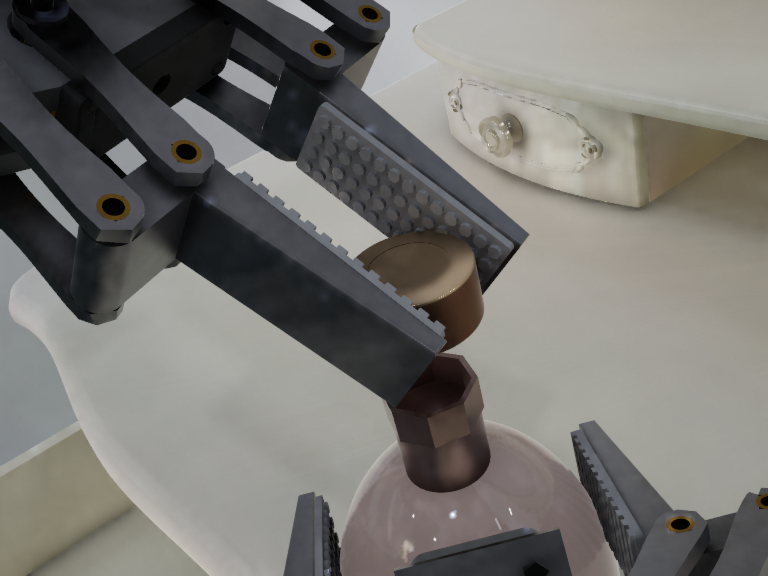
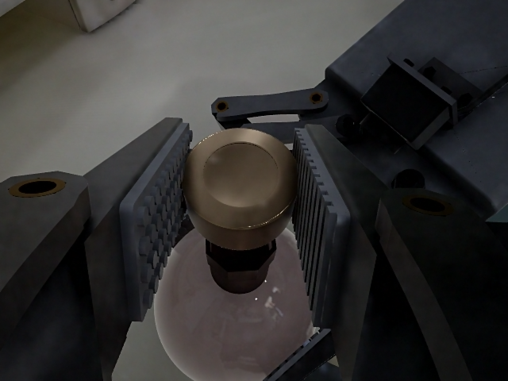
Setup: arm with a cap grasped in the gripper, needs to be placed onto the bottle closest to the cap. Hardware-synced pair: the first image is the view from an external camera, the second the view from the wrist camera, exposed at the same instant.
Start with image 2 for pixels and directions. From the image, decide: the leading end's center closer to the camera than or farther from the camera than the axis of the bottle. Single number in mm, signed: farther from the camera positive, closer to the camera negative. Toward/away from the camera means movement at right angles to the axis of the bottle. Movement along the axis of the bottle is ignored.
2.3
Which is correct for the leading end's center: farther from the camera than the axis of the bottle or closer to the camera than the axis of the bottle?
farther
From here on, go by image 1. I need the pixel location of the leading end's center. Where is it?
(420, 318)
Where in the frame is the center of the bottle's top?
(428, 383)
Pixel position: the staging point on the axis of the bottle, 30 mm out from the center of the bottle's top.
(402, 283)
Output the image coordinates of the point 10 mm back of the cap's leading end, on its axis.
(411, 282)
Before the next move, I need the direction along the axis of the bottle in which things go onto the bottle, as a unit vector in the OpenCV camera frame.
[0.22, 0.79, 0.57]
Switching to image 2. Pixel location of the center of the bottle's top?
(240, 237)
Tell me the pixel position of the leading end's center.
(240, 201)
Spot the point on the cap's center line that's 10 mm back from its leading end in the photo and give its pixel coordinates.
(240, 182)
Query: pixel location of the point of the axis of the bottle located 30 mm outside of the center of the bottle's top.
(242, 191)
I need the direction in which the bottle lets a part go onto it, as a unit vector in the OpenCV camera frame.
[-0.05, 0.49, 0.87]
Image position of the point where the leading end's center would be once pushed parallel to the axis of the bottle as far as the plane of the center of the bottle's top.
(239, 230)
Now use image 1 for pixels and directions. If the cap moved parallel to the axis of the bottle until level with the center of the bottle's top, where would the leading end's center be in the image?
(437, 383)
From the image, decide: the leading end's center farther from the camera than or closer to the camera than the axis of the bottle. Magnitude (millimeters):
closer, 1.1 mm
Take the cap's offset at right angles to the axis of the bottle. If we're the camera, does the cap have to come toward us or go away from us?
away from us
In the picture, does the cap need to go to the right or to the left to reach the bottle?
It needs to go to the left.
